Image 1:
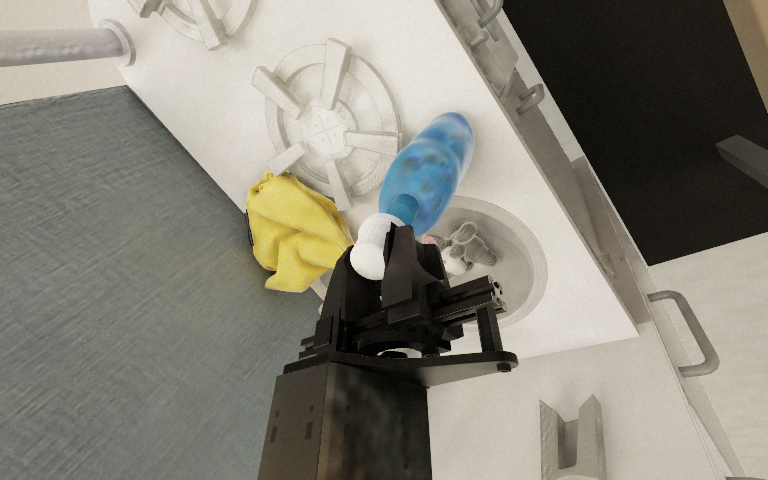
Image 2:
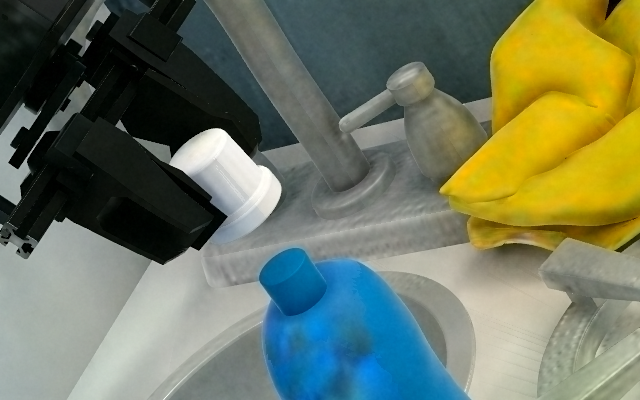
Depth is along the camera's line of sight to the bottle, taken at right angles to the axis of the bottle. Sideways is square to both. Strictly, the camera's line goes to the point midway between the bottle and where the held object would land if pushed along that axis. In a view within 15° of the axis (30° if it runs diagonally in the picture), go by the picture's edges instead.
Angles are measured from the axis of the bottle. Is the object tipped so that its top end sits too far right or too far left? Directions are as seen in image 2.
left
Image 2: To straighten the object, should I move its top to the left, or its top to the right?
Top to the right
